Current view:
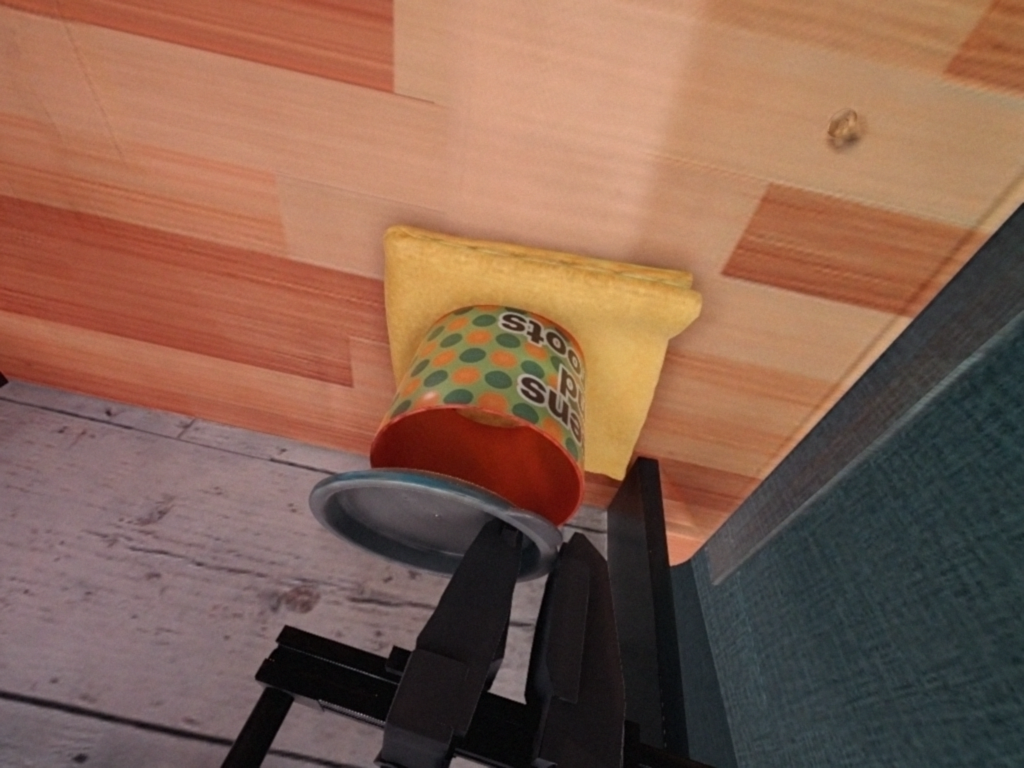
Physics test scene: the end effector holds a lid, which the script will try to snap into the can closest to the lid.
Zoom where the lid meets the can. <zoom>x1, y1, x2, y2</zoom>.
<zoom>200, 230, 710, 740</zoom>
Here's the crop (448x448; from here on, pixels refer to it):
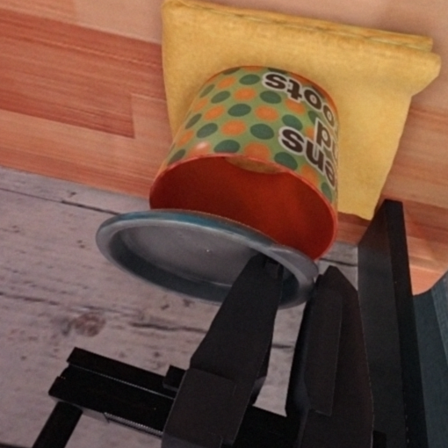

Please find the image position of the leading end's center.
(210, 251)

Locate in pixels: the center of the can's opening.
(241, 222)

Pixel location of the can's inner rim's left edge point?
(151, 199)

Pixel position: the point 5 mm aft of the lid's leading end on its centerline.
(205, 267)

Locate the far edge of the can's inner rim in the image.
(227, 267)

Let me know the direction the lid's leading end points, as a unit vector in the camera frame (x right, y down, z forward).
[0.18, -0.76, 0.63]

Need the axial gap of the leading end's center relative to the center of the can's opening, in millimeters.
12.9

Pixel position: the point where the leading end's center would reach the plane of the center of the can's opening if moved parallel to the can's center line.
(220, 218)

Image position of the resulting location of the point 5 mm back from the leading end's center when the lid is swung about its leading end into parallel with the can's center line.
(206, 266)

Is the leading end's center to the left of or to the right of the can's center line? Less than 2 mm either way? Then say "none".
Left

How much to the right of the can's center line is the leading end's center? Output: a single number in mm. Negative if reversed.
-7.2

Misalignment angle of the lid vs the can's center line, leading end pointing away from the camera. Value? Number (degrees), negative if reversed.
-9

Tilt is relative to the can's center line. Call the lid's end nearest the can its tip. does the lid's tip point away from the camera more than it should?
no

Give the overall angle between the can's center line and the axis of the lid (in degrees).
9
